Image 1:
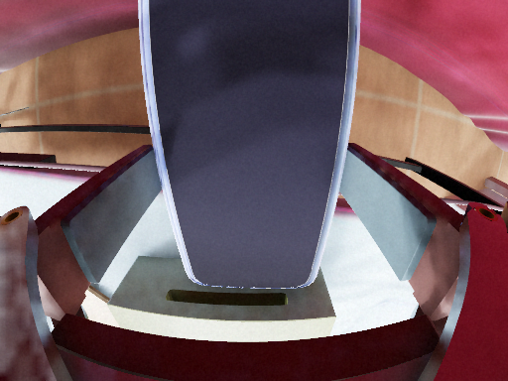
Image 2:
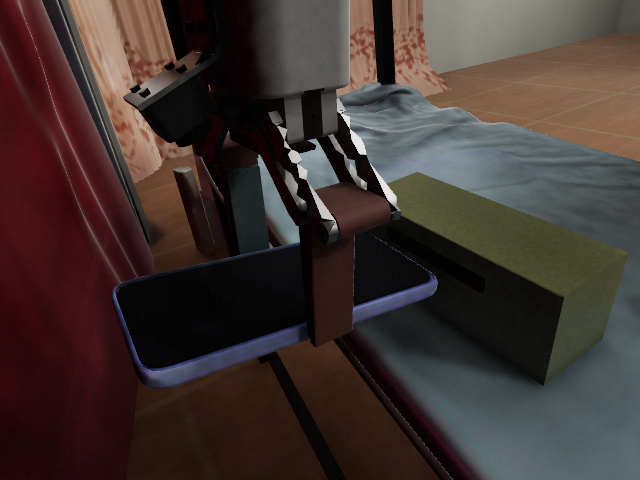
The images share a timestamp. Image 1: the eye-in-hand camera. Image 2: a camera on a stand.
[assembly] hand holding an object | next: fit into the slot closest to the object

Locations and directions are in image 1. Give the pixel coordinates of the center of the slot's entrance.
[225, 298]

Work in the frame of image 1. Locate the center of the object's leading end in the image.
[251, 284]

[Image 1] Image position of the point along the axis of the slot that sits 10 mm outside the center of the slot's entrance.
[223, 288]

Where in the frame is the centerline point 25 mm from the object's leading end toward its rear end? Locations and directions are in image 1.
[250, 258]

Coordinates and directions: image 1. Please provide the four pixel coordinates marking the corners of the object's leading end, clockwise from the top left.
[200, 275], [302, 278], [304, 289], [198, 286]

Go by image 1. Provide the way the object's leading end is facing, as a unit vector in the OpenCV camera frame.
[0.00, 0.85, 0.53]

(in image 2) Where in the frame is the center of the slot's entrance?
[430, 256]

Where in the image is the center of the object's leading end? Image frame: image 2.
[399, 256]

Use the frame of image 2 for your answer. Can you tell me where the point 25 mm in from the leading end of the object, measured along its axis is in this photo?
[367, 265]

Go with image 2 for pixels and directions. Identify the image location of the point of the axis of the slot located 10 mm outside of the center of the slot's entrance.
[418, 262]

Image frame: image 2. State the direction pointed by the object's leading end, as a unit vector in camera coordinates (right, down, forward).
[0.85, -0.19, 0.50]

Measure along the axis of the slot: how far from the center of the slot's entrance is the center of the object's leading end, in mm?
10 mm

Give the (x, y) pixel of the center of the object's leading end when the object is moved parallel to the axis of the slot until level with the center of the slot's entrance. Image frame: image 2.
[411, 251]

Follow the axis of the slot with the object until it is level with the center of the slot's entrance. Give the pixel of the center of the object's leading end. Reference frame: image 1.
[251, 294]

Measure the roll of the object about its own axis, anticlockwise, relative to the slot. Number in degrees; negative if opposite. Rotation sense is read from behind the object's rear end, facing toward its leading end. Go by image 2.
-1

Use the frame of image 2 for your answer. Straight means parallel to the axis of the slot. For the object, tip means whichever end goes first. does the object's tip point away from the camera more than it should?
yes

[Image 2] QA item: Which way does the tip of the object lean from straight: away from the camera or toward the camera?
The tip leans 7° away from the camera.

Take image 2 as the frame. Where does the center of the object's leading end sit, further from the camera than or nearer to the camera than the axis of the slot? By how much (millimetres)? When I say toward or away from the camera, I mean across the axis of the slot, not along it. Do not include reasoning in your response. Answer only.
15 mm further

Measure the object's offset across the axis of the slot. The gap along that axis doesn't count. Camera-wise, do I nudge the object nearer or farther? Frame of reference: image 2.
nearer

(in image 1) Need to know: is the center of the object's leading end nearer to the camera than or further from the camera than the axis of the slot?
further

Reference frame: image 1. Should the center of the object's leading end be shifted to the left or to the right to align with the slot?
left

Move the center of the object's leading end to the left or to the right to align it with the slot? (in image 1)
left
